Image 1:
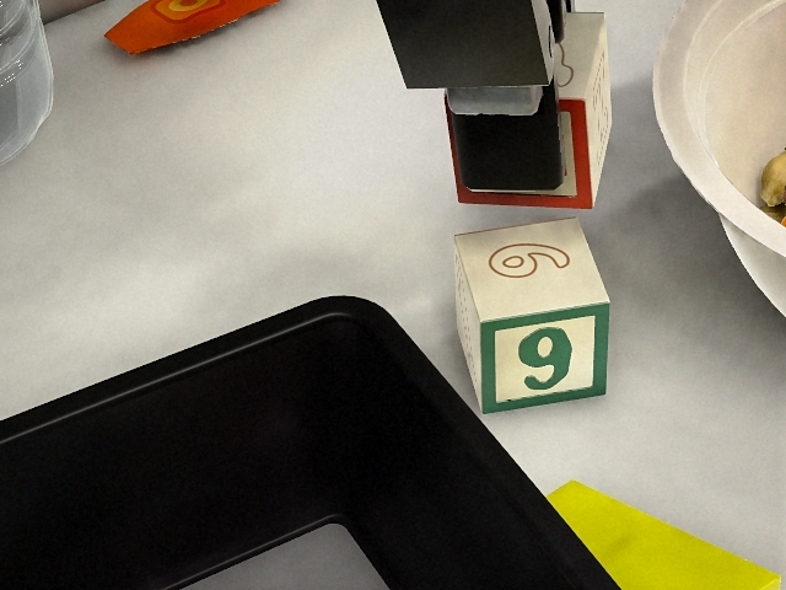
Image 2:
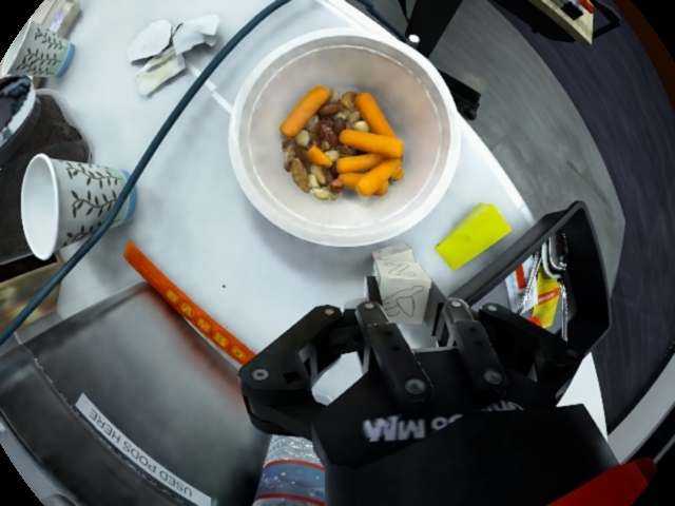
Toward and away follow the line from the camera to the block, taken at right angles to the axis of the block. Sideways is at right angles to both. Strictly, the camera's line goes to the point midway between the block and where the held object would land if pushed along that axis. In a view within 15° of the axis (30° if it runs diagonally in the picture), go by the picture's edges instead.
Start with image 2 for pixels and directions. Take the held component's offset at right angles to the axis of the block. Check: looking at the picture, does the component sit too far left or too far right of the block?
Too far left
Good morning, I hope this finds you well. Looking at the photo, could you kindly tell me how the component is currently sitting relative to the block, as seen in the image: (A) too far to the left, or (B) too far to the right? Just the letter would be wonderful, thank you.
A
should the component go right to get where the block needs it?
yes
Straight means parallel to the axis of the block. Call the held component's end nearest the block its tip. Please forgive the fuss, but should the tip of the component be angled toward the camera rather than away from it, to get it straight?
No
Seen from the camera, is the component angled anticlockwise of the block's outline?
No
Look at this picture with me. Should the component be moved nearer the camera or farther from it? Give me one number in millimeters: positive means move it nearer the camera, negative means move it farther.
-4 mm
